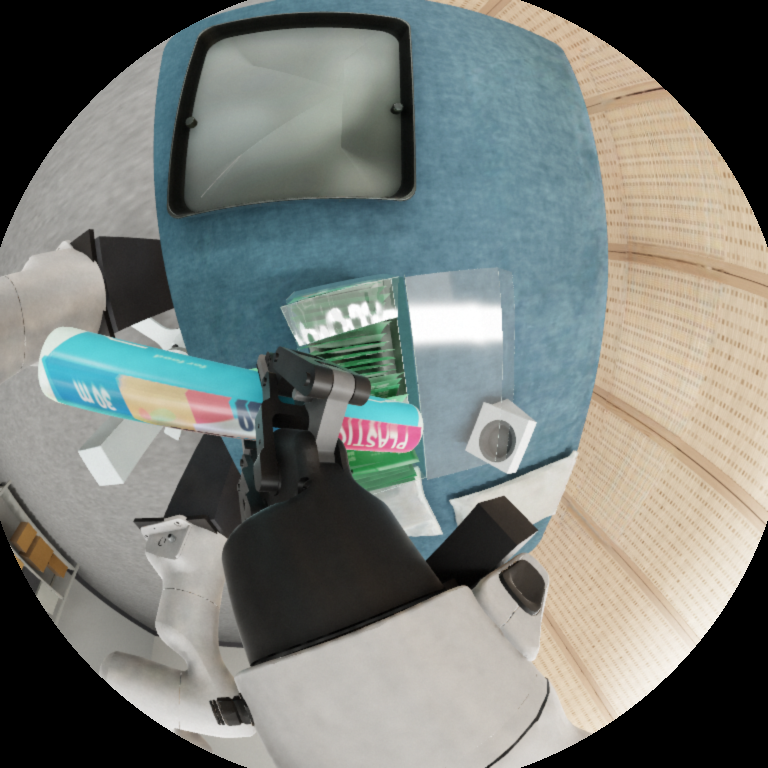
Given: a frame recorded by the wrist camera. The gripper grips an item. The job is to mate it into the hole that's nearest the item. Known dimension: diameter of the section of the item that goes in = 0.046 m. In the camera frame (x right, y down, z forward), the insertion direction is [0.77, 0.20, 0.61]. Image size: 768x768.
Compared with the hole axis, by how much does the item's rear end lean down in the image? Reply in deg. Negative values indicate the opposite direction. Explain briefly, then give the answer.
Leading end at [406, 428]
50 mm back along its center line: [362, 422]
If it were straight, that would be at [362, 421]
The difference has a component of 0.9 px down in the image
At about 1.21 px/mm, that's 0.9 / 1.21 = 0.7 mm
Its rear end leans asin(0.7 / 50) = 1° that way, so its leading end points up in the image
Answer: 1
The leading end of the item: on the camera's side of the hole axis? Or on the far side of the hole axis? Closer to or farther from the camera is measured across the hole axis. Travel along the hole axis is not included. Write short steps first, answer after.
Leading end at [406, 428], hole at [496, 441]
Gap along the axis ≈ 190.2 mm
Pushed straight in, it lands at [500, 439]
Its miss has a component of 3.3 px towards the camera
Scale that way ≈ 0.6 px/mm
Offset = 3.3 / 0.6 = 5.5 mm
Answer: camera's side
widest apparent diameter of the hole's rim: 35 px
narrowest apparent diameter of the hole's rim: 30 px
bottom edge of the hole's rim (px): [494, 458]
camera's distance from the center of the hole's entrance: 42.1 cm
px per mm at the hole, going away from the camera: 0.6
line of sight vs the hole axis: 28°
